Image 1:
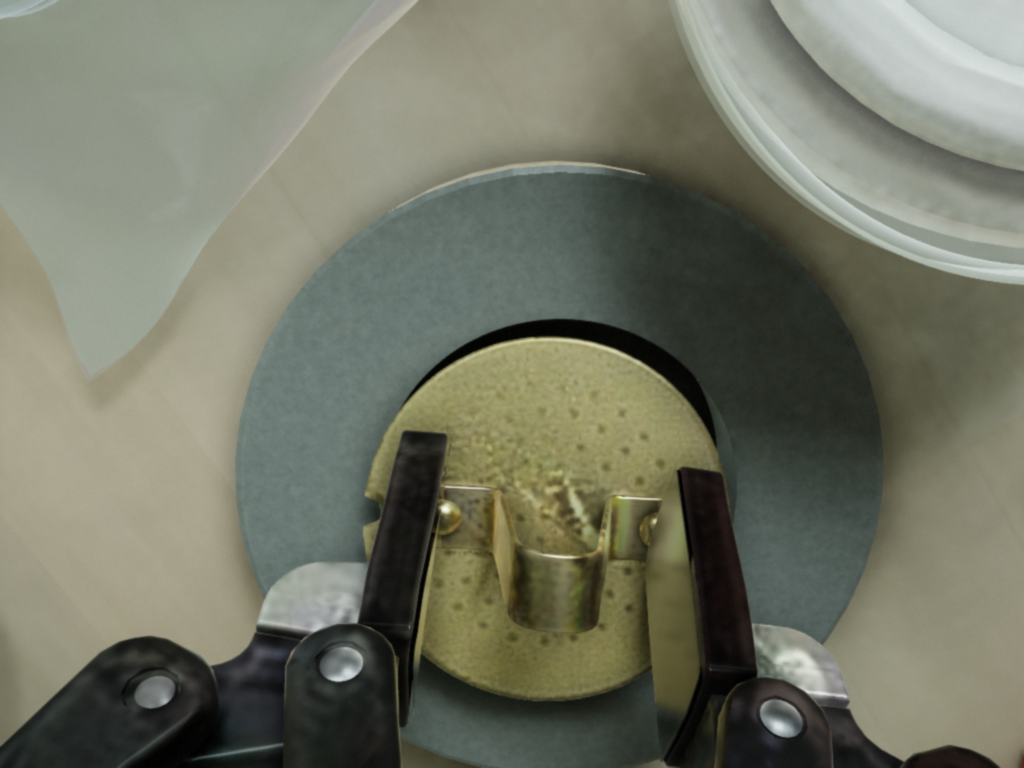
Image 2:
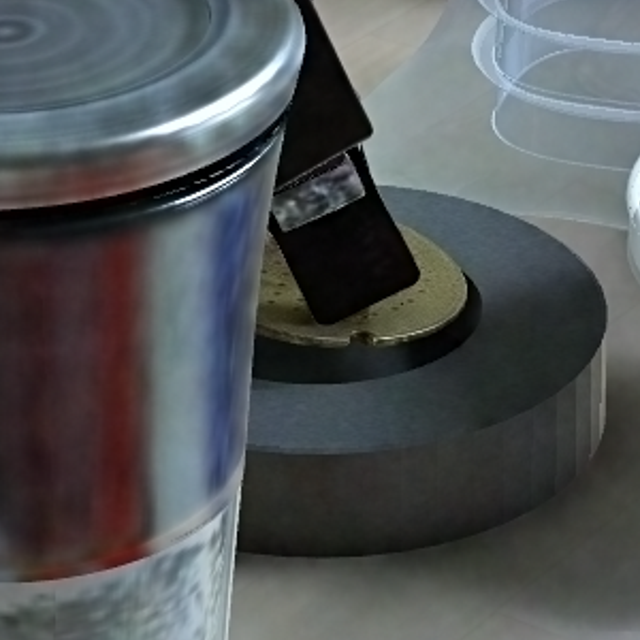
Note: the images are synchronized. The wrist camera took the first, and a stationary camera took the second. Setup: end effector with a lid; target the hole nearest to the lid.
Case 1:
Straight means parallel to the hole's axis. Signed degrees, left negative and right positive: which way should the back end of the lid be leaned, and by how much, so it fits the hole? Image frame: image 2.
-9.7°
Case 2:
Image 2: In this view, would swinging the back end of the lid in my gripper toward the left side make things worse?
No
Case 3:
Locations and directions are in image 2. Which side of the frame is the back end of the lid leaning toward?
Right
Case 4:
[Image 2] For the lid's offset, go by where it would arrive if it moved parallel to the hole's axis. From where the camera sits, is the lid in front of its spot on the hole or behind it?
behind
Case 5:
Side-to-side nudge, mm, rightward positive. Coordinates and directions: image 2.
2.2 mm
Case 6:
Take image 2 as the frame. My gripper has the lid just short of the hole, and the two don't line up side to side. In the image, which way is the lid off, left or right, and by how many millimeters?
Left, 2.2 mm
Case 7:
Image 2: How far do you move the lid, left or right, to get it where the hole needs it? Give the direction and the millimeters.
2.2 mm right
